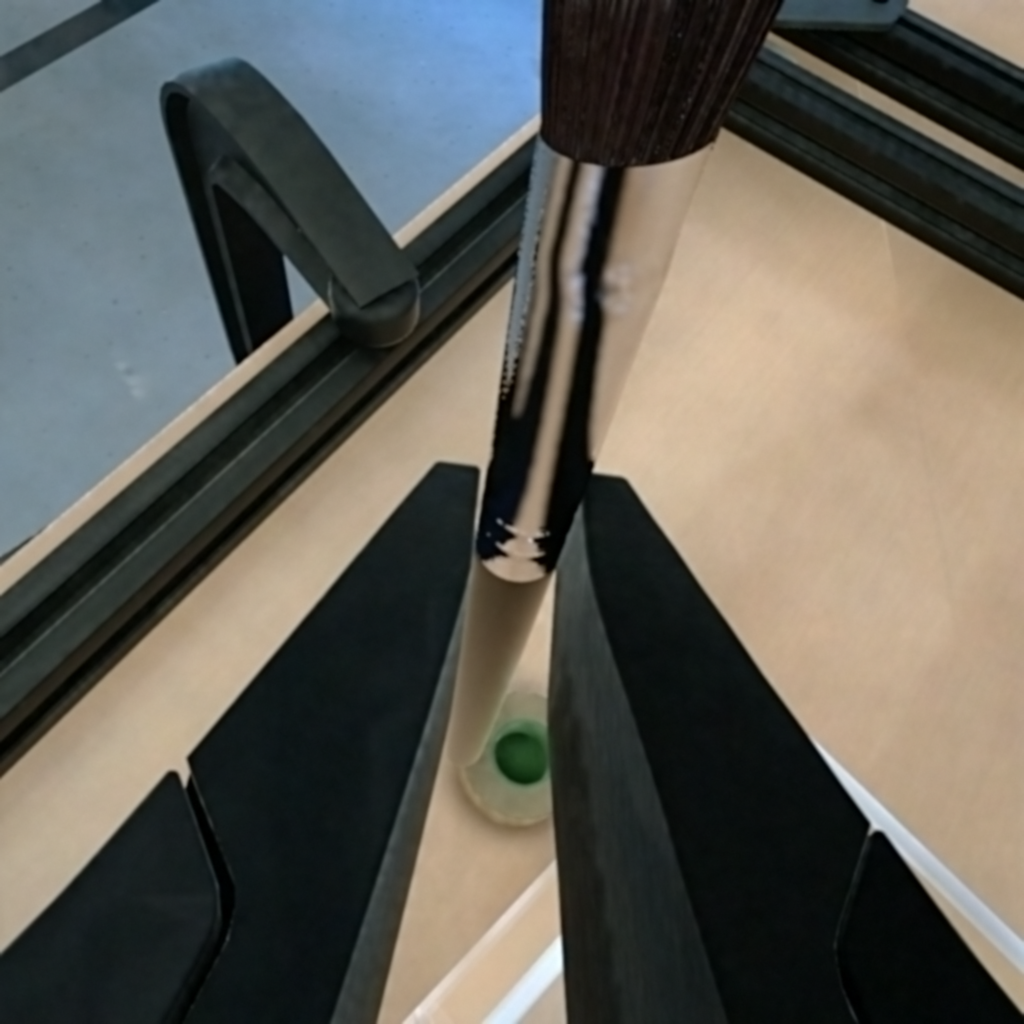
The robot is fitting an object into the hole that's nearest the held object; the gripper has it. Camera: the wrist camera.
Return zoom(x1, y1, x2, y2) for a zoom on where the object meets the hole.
zoom(320, 650, 640, 970)
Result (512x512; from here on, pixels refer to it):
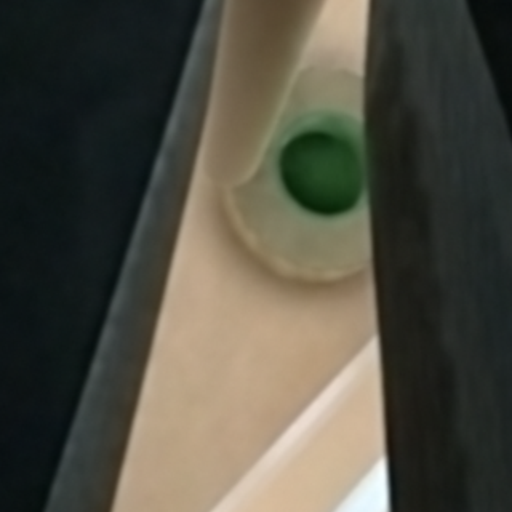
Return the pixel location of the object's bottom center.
[227, 159]
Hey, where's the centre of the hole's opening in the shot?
[327, 164]
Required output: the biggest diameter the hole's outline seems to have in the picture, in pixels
101 px
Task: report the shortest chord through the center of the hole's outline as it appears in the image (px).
96 px
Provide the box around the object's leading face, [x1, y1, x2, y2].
[198, 129, 257, 189]
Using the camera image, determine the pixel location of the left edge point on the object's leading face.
[198, 158]
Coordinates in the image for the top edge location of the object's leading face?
[228, 129]
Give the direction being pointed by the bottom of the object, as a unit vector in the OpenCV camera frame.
[-0.11, 0.47, 0.88]
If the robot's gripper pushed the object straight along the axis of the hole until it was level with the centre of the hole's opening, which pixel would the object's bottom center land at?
[218, 185]
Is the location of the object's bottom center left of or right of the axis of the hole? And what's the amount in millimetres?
Left, 14 mm
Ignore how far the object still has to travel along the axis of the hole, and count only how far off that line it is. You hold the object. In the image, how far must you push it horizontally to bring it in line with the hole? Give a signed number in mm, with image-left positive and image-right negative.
-14 mm
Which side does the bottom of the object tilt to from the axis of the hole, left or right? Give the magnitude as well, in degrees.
0°
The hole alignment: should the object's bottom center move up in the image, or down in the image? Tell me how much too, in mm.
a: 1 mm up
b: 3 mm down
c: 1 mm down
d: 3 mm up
d
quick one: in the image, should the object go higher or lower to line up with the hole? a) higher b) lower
a
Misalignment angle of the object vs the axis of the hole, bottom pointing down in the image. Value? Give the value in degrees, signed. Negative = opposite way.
2
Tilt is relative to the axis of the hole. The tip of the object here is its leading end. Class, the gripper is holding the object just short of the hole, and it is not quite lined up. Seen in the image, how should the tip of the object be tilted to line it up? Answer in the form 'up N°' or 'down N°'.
up 2°
